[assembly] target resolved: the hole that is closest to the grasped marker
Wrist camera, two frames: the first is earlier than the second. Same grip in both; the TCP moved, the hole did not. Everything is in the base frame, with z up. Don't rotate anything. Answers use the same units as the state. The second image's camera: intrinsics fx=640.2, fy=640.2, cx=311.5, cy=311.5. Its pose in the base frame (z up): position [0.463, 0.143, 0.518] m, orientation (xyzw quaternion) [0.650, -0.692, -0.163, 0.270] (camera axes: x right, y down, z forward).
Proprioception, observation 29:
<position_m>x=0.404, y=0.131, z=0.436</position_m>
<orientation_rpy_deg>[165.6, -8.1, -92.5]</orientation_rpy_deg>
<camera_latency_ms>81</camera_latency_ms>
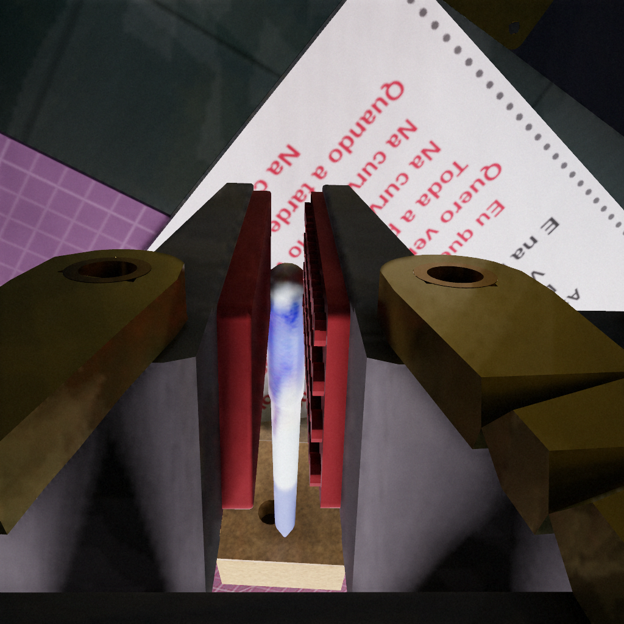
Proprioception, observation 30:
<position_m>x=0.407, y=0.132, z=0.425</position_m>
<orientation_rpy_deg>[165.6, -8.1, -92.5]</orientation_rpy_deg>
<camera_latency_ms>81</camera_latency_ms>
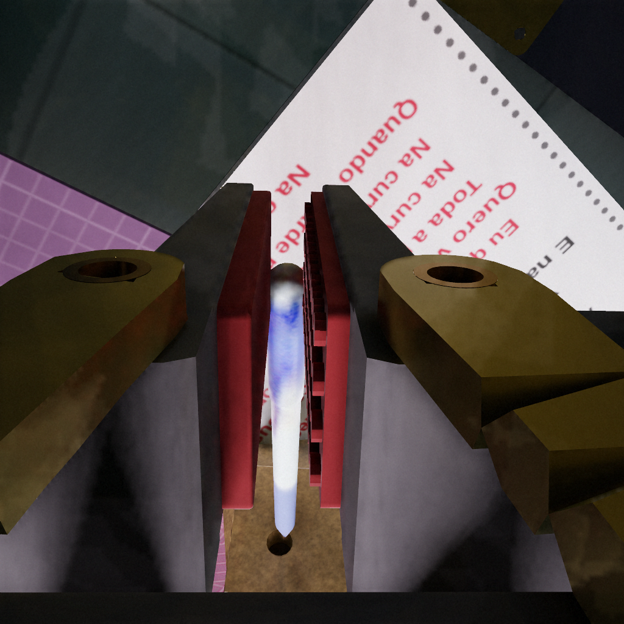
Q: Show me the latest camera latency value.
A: 81 ms
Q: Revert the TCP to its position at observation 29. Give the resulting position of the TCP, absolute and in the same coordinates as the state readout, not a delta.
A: x=0.404, y=0.131, z=0.436
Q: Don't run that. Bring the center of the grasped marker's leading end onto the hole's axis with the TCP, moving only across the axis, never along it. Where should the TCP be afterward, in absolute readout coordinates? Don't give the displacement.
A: x=0.407, y=0.134, z=0.427
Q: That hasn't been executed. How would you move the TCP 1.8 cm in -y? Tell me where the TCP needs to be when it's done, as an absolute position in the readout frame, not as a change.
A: x=0.407, y=0.114, z=0.425
